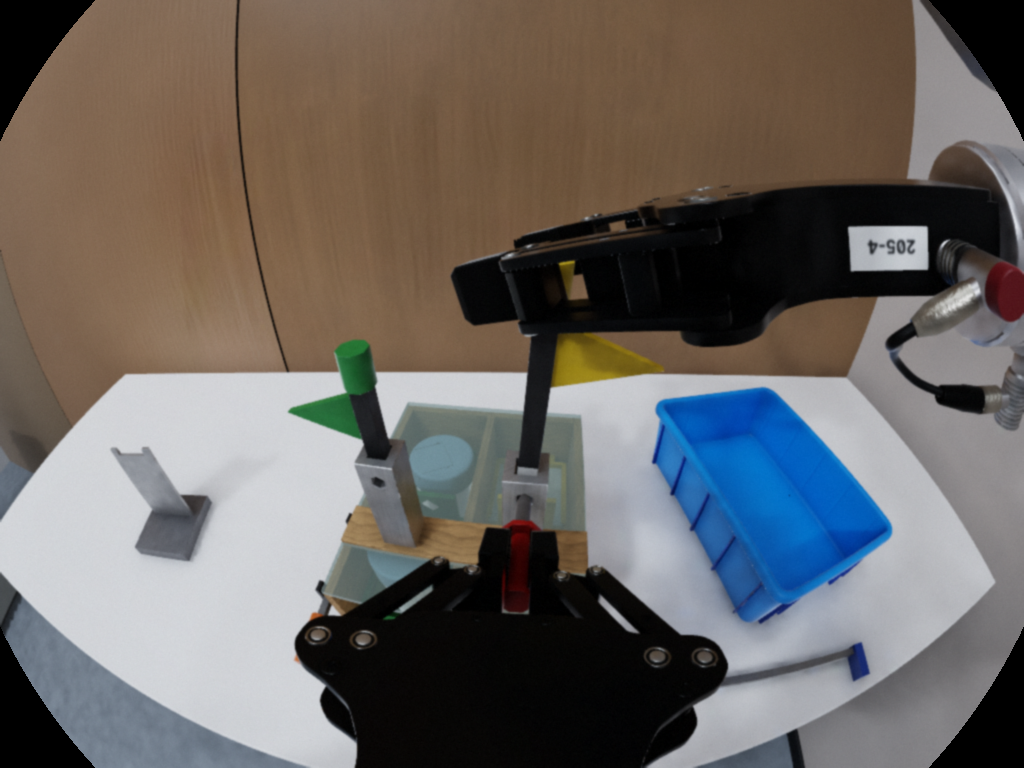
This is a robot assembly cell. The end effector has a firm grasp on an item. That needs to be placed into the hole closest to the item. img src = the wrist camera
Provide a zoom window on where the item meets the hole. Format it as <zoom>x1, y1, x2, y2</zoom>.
<zoom>480, 460, 580, 560</zoom>
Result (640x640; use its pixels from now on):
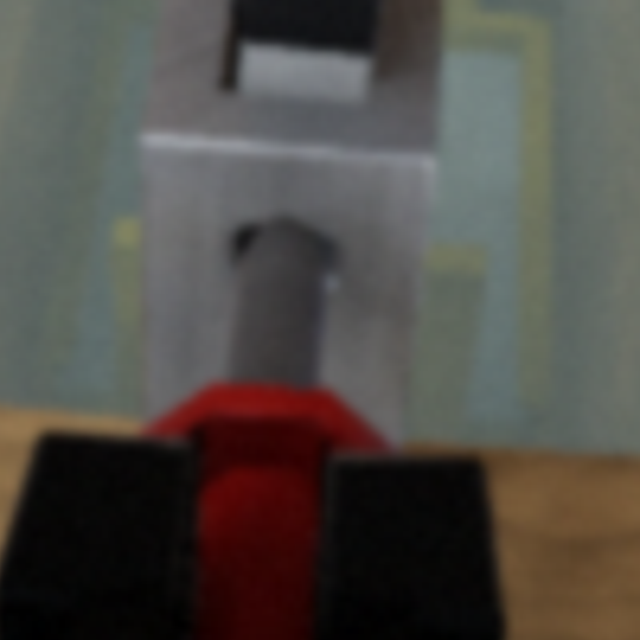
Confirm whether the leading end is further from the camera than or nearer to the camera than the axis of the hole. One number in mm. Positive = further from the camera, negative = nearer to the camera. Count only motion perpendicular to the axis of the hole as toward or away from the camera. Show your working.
Leading end at [284, 232], hole at [281, 259]
Gap along the axis ≈ 2.8 mm
Pushed straight in, it lands at [287, 200]
Its miss has a component of 59.3 px nearer to the camera
Scale that way ≈ 9.0 px/mm
Offset = 59.3 / 9.0 = 6.6 mm
=> -6.6
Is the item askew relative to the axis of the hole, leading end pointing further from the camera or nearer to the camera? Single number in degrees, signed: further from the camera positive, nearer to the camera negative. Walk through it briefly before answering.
If it were straight, the item would be seen about 51° from end-on
It's seen about 35° from end-on
Its tail end leans 51 - 35 = 16° nearer to the camera, so its leading end points further from the camera
=> +16
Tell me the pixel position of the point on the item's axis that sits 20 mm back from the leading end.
[270, 414]
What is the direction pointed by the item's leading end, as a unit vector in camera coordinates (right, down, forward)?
[0.07, -0.31, 0.95]
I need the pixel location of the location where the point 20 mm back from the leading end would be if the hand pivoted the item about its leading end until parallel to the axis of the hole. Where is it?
[258, 474]
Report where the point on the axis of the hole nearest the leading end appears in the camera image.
[278, 291]
